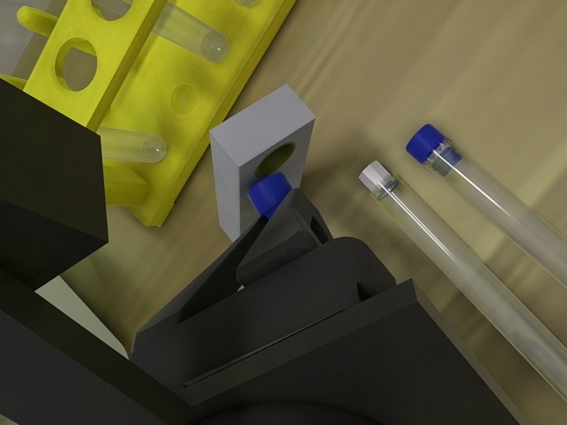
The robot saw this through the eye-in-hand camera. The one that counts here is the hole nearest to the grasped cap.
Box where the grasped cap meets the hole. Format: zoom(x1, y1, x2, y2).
zoom(210, 140, 320, 250)
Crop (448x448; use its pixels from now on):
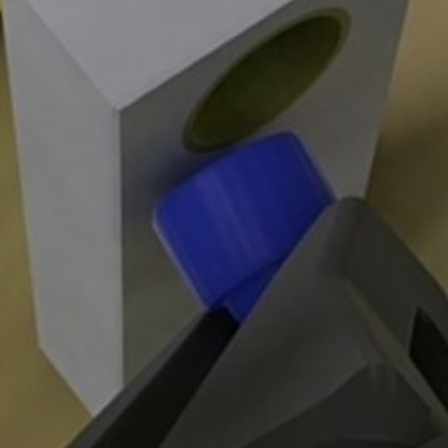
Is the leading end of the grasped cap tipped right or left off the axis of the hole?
right
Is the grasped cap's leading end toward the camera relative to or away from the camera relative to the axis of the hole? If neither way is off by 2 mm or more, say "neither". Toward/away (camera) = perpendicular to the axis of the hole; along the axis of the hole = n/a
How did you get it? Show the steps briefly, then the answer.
Leading end at [224, 174], hole at [267, 81]
Gap along the axis ≈ 2.8 mm
Pushed straight in, it lands at [206, 151]
Its miss has a component of 15.5 px away from the camera
Scale that way ≈ 3.63 px/mm
Offset = 15.5 / 3.63 = 4.3 mm
Answer: away
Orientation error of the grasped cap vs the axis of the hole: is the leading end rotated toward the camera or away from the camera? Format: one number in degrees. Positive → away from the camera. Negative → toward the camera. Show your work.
If it were straight, the grasped cap would be seen about 72° from end-on
It's seen about 80° from end-on
Its back end leans 80 - 72 = 8° away from the camera, so its leading end points toward the camera
Answer: -8
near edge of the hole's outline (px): [247, 54]
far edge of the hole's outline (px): [285, 106]
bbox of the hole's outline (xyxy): [191, 15, 342, 145]
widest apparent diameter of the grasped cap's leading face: 175 px
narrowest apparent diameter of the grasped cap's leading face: 31 px
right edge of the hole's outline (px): [340, 21]
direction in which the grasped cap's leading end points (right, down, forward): [-0.50, -0.86, 0.11]
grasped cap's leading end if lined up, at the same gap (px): [286, 104]
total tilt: 12 deg
